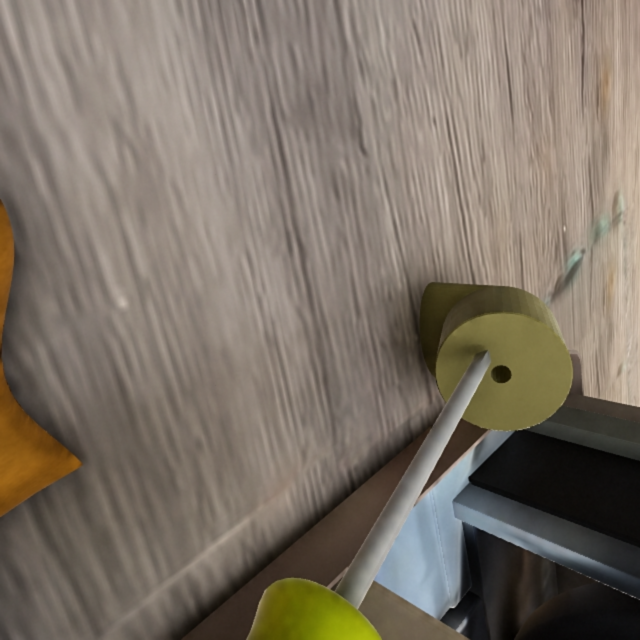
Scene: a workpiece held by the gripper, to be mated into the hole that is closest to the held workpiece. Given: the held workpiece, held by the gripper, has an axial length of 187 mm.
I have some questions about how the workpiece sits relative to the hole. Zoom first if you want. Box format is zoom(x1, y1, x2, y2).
zoom(400, 270, 540, 410)
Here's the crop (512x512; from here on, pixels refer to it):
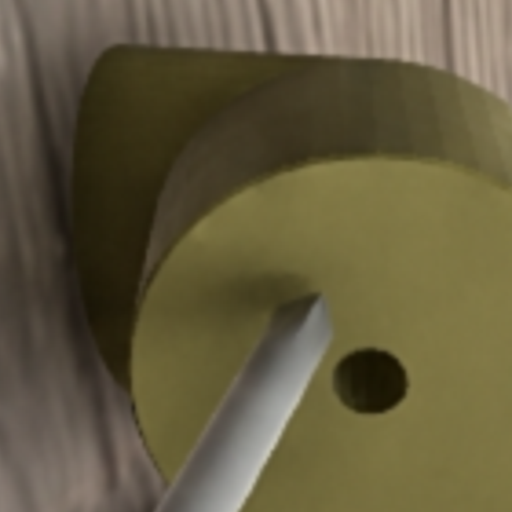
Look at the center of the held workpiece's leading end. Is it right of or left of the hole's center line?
Left
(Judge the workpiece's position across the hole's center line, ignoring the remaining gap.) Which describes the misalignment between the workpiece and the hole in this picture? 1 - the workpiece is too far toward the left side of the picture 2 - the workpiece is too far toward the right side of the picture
1
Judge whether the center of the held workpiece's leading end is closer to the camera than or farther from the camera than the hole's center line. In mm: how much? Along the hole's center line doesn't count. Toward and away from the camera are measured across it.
Closer, 8.3 mm
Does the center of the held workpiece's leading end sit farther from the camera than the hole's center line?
No
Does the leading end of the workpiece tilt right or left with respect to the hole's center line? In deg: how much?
Right, 15°
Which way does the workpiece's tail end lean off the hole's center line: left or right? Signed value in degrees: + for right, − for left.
-15
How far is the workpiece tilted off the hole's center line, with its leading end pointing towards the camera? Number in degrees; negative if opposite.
+7
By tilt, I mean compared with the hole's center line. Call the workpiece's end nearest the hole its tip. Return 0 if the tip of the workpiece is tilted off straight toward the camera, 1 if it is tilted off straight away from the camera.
0
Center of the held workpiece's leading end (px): (318, 297)
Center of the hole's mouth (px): (369, 381)
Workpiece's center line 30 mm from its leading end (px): (208, 493)
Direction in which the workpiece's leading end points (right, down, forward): [0.51, -0.43, 0.74]
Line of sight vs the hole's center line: 24°
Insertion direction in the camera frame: [0.29, -0.32, 0.90]
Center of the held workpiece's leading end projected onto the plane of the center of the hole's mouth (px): (318, 292)
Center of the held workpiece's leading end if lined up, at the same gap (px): (370, 387)
